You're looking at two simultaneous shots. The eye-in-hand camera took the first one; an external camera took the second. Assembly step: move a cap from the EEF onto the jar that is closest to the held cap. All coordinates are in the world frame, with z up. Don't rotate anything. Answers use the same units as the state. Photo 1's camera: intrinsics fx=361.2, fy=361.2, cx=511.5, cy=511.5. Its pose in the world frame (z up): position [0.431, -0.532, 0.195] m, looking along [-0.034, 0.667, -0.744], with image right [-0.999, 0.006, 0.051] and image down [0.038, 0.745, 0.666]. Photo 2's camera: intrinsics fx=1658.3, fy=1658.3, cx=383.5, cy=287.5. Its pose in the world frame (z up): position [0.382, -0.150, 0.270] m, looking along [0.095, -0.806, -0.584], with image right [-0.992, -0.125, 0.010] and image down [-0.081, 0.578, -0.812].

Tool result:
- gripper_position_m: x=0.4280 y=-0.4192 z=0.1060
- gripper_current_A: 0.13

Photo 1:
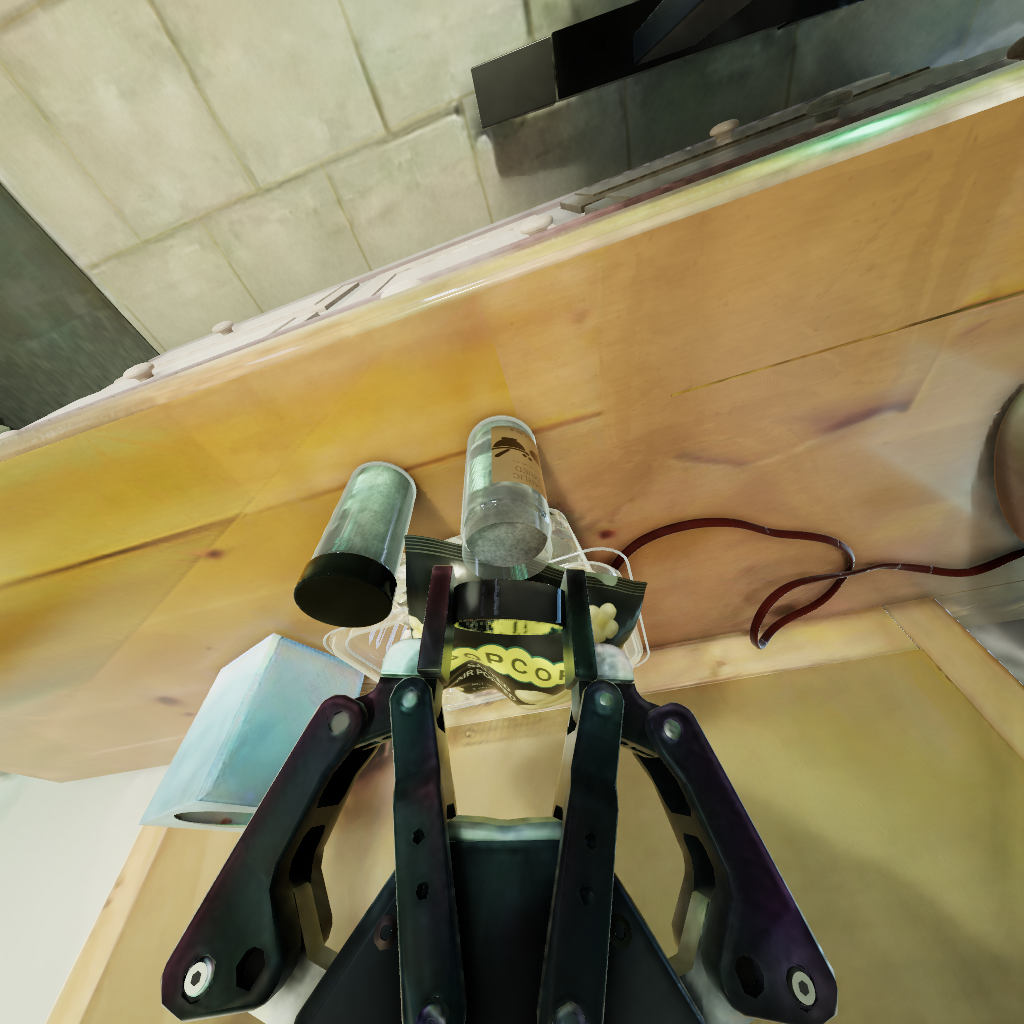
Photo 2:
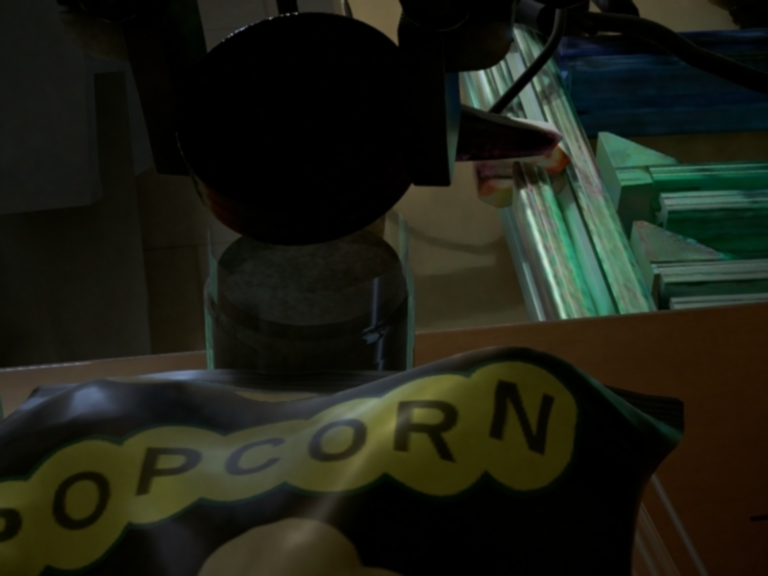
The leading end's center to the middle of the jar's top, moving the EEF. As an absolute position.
x=0.4282 y=-0.4197 z=0.0777
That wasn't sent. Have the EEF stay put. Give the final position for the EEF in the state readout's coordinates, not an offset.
x=0.4280 y=-0.4192 z=0.1060
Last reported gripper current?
0.13 A
